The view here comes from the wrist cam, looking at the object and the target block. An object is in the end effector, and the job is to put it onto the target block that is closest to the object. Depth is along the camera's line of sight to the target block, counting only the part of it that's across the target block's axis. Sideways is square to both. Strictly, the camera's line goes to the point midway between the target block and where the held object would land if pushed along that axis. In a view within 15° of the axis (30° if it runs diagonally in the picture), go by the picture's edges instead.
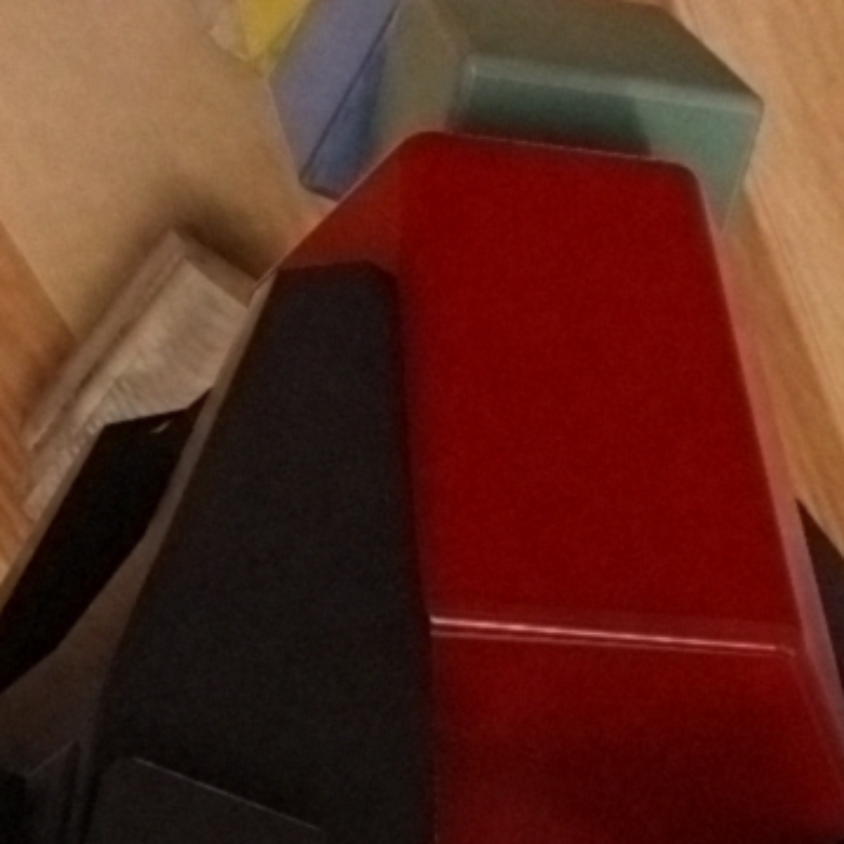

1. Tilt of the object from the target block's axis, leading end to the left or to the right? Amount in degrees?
right, 16 deg

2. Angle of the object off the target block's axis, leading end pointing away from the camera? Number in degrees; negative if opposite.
-10

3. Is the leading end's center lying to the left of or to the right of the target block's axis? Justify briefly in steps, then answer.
Leading end at (511, 315), target block at (584, 228)
Gap along the axis ≈ 10.3 mm
Pushed straight on, it lands at (486, 255)
Its miss has a component of 99.9 px to the left
Scale that way ≈ 11.2 px/mm
Offset = 99.9 / 11.2 = 8.9 mm
Answer: left

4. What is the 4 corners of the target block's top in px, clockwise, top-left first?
(462, 55), (775, 103), (691, 380), (389, 356)

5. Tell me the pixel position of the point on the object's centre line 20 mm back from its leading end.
(517, 527)

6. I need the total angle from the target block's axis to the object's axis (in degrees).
19 deg
